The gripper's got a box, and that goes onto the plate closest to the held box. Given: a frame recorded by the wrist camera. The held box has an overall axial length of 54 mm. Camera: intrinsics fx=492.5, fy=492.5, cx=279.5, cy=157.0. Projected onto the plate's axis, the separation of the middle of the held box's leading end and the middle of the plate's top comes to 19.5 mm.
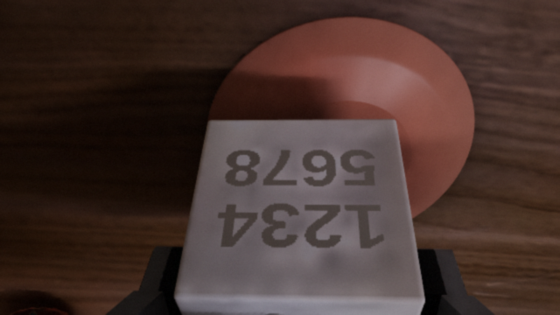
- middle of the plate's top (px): (341, 161)
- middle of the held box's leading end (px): (302, 177)
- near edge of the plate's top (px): (335, 92)
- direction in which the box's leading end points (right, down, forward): [0.04, -0.75, 0.66]
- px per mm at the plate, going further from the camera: 2.2
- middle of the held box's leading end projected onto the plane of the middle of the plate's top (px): (299, 142)
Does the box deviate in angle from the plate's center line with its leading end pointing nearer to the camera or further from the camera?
nearer
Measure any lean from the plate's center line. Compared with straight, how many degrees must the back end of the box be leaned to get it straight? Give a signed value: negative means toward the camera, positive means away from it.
-12°
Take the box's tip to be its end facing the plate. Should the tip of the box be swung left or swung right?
It should be swung left.
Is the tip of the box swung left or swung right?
It's swung right.
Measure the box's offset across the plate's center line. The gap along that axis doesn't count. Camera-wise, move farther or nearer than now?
Farther
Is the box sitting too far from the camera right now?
No
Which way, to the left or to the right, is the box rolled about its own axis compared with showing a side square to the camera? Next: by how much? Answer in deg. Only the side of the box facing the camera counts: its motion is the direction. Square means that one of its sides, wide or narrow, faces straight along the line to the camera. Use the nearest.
1° left
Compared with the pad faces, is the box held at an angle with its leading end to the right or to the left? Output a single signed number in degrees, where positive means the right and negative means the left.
0
